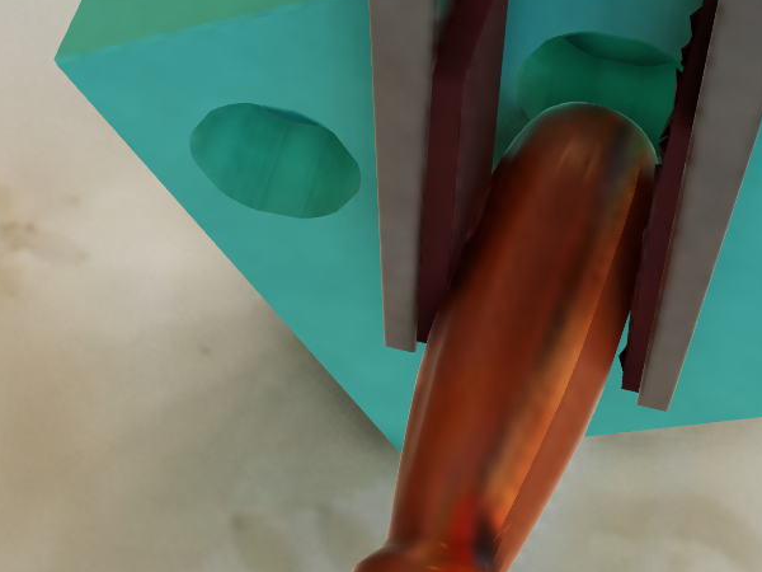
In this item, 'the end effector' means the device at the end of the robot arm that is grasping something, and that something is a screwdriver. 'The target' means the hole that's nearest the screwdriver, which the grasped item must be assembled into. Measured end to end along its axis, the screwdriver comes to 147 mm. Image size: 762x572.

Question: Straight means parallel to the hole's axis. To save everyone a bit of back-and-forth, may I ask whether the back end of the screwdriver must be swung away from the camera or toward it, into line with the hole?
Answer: Toward

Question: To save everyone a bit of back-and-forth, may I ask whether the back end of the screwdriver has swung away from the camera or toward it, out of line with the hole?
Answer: Away

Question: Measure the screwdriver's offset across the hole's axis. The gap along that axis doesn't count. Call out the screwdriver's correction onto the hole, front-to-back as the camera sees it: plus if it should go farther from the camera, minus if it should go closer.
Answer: -2.8 mm

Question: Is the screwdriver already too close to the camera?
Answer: No

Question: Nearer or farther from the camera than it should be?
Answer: farther

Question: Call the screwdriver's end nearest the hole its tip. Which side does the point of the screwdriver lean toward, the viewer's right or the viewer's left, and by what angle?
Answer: The viewer's right, 6°

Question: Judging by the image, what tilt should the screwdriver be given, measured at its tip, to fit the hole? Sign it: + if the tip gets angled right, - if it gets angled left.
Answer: -6°

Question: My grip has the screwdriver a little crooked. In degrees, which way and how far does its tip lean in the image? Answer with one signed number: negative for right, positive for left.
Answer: -6°
